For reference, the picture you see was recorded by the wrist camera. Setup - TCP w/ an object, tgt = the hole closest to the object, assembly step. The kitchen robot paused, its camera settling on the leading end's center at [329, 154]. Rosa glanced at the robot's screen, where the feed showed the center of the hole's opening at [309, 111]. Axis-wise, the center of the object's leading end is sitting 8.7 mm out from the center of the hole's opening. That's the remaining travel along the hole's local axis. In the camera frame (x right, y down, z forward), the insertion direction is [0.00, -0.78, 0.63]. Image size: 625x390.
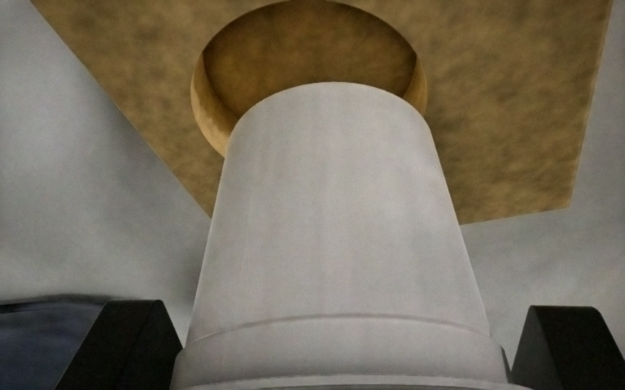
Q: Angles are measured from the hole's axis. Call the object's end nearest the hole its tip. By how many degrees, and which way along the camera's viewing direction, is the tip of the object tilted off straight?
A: 6° toward the camera
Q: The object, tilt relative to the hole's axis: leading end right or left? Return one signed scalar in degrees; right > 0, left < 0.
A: -1
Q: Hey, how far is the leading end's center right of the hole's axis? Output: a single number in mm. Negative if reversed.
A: 4
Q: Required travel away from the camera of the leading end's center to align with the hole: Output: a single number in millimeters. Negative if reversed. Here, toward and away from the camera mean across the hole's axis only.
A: -3
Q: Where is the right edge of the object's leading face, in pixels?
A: [429, 152]
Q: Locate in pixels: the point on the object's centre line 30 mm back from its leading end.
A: [335, 313]
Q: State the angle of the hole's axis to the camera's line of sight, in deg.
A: 40 degrees
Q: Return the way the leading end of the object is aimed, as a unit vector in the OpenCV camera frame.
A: [-0.01, -0.83, 0.55]
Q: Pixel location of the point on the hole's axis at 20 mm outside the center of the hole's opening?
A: [307, 191]
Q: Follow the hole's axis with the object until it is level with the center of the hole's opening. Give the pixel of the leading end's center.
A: [328, 122]
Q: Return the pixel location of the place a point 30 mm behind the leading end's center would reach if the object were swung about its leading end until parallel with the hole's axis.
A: [333, 305]
